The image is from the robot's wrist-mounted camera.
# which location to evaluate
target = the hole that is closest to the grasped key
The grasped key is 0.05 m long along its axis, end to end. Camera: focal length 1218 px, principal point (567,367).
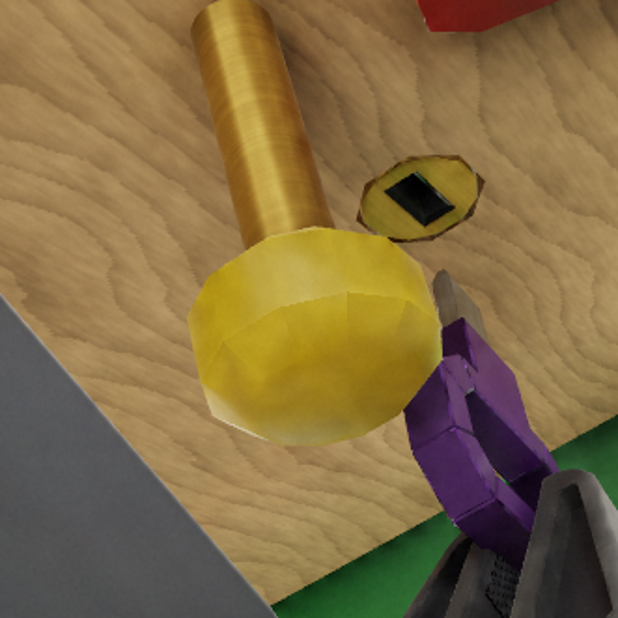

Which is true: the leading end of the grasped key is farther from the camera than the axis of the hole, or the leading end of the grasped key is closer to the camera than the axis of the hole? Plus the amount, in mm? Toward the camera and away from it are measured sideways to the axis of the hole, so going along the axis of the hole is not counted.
0 mm
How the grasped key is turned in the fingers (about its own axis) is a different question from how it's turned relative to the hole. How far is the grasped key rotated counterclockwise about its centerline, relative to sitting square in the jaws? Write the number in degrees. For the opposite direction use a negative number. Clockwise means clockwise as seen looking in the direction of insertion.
0
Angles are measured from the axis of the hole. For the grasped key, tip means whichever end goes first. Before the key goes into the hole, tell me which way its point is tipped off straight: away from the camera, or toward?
Away
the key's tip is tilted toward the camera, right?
no
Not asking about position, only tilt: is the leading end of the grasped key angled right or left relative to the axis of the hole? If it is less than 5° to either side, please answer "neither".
neither
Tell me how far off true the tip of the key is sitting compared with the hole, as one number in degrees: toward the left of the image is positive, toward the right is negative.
-4°
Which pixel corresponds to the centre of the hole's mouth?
(419,200)
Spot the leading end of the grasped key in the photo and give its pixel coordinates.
(453,285)
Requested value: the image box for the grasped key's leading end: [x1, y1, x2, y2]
[430, 264, 474, 306]
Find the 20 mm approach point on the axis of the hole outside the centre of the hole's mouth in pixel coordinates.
(457,303)
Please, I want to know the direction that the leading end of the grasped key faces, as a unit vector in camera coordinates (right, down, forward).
[-0.23, -0.68, 0.70]
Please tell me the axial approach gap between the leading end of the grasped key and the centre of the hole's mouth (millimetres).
17 mm
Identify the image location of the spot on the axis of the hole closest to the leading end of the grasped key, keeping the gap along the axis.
(451,287)
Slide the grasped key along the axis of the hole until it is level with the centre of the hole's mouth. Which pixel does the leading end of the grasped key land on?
(421,198)
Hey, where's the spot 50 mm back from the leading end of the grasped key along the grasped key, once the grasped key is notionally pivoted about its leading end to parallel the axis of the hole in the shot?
(565,595)
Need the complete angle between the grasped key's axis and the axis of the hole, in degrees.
15°
